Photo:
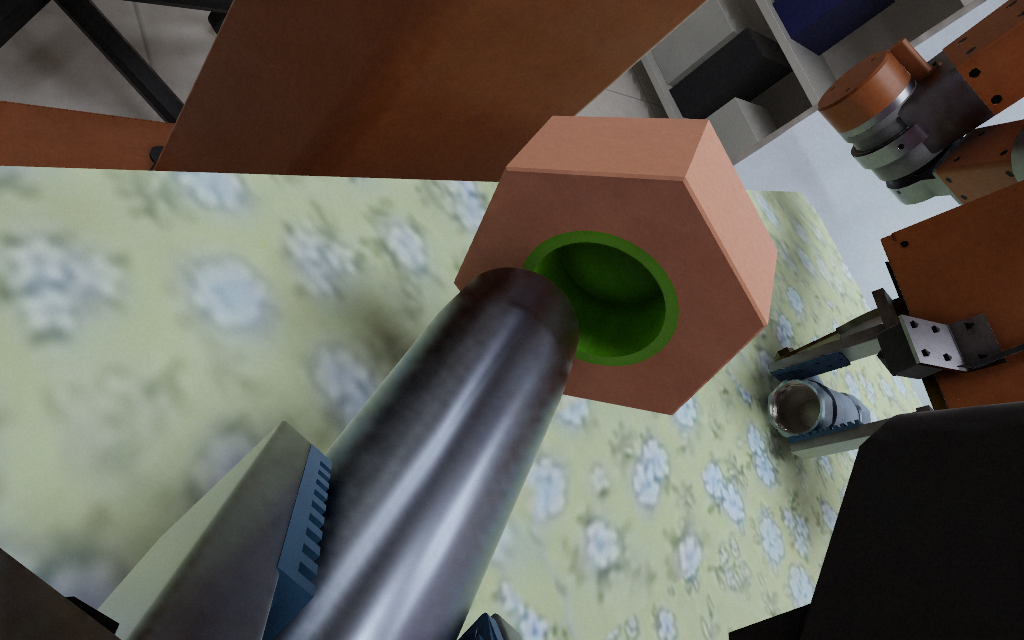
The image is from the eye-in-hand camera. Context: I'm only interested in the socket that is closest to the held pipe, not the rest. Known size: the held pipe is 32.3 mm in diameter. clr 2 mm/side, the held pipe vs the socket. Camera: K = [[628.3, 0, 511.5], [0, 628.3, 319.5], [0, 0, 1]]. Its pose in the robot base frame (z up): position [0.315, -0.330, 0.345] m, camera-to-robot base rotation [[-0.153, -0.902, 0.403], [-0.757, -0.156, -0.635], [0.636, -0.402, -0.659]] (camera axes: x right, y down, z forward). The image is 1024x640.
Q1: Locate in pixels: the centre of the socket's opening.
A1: (595, 303)

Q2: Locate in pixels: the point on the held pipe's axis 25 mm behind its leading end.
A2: (481, 383)

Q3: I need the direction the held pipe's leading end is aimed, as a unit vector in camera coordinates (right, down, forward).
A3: [0.34, -0.54, 0.77]

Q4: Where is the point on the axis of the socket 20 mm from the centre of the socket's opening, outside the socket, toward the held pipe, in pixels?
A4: (572, 350)

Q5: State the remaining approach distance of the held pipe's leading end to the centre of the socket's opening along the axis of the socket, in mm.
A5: 20.6 mm

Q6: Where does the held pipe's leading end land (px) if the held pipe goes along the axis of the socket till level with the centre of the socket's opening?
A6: (549, 272)

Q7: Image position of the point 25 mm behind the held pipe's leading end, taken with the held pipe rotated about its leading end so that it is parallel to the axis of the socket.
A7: (477, 389)

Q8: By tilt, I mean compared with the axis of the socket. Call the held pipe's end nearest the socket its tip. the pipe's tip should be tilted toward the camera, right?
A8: yes

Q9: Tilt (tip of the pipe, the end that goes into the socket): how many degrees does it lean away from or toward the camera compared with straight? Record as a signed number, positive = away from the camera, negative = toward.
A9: 5°

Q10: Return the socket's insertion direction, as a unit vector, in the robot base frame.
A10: [0.76, -0.65, 0.00]

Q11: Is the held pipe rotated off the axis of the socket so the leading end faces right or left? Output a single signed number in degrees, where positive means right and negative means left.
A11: -1

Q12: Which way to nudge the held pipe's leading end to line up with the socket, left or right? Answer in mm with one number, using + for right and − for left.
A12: 14.4

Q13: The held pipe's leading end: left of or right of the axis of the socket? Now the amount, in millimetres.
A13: 14.4 mm left

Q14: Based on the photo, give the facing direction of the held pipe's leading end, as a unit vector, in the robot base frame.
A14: [0.75, -0.66, -0.08]

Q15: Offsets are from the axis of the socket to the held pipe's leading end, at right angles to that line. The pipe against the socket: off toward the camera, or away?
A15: toward the camera

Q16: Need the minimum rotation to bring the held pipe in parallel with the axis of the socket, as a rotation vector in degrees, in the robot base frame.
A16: [-3, -4, 1]
